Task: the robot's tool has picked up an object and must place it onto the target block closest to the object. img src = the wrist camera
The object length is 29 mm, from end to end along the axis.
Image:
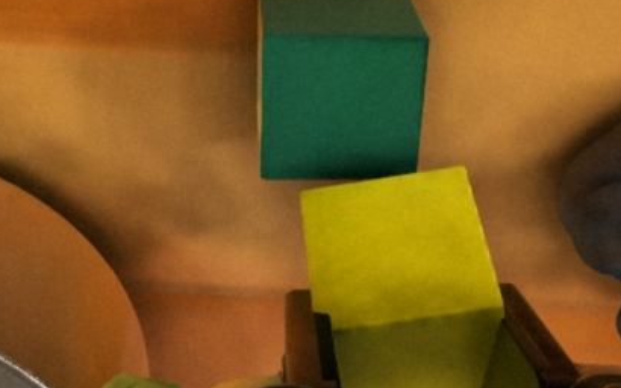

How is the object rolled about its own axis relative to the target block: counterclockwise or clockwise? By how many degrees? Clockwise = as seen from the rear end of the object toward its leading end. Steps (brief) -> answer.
Across its leading end, its midline runs from (310, 239) to (466, 215)
Matched to the target block, that would run from (309, 229) to (465, 225)
So it's rolled about 11° counterclockwise
Final answer: Counterclockwise, 11°

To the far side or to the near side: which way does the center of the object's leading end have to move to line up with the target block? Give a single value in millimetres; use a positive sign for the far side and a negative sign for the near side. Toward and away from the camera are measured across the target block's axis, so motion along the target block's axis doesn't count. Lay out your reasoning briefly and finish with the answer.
Leading end at (388, 227), target block at (342, 111)
Gap along the axis ≈ 5.8 mm
Pushed straight on, it lands at (383, 209)
Its miss has a component of 104.7 px to the far side
Scale that way ≈ 4.64 px/mm
Offset = 104.7 / 4.64 = 22.6 mm
Final answer: -22.6

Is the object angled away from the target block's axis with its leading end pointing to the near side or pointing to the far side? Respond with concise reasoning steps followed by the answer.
Leading end at (388, 227)
20 mm back along its center line: (405, 320)
If it were straight, that would be at (405, 297)
The difference has a component of 26.1 px to the far side
At about 4.72 px/mm, that's 26.1 / 4.72 = 5.5 mm
Its rear end leans asin(5.5 / 20) = 16° that way, so its leading end points to the near side
Final answer: Near side

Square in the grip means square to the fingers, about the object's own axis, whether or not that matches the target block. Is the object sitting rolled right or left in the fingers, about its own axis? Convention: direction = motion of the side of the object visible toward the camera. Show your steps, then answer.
Across its leading end, its midline runs from (310, 239) to (466, 215)
Square in the fingers, that would run from (309, 230) to (465, 224)
So it's rolled about 10° left
Final answer: Left

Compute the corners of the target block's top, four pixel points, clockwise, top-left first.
(261, 36), (431, 36), (417, 181), (259, 182)
